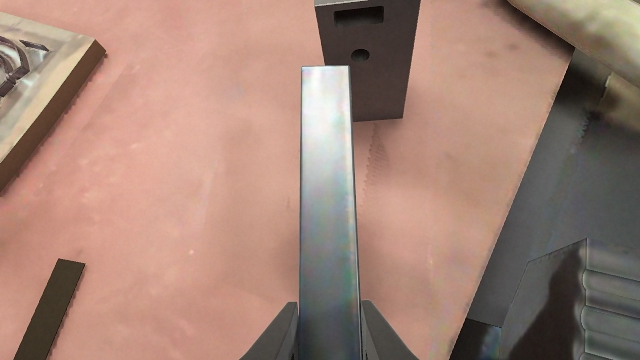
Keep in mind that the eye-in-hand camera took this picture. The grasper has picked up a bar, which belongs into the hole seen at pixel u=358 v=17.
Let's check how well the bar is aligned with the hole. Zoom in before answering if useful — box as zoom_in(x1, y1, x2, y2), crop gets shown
zoom_in(180, 0, 450, 270)
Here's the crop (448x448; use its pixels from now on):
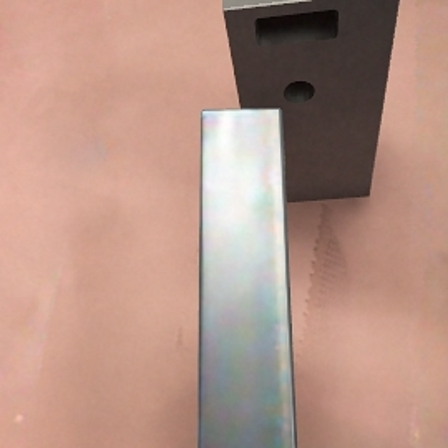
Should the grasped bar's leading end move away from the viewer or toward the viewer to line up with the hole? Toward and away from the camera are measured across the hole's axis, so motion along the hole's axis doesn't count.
Toward
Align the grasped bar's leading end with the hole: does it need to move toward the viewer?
Yes
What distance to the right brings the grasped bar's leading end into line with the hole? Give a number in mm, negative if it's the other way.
14.4
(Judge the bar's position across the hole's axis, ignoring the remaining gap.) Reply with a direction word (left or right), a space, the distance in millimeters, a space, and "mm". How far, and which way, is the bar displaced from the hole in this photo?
left 14.4 mm
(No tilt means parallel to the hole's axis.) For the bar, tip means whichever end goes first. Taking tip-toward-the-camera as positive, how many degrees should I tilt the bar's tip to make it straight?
-4 degrees
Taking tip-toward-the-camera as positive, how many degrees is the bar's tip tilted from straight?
4 degrees
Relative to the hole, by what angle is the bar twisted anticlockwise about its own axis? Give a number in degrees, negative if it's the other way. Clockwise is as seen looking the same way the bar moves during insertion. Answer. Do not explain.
-7
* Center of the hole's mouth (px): (296, 28)
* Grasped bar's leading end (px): (241, 116)
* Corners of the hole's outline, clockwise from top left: (253, 18), (338, 9), (337, 38), (257, 47)
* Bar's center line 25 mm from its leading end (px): (243, 208)
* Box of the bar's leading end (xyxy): [200, 105, 282, 127]
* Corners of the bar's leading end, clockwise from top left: (200, 107), (282, 105), (280, 125), (202, 127)
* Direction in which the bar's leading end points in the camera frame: [-0.01, -0.95, 0.32]
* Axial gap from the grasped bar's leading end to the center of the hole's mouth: 23.3 mm
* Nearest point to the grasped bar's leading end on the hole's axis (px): (301, 102)
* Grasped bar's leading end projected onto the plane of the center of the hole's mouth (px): (240, 44)
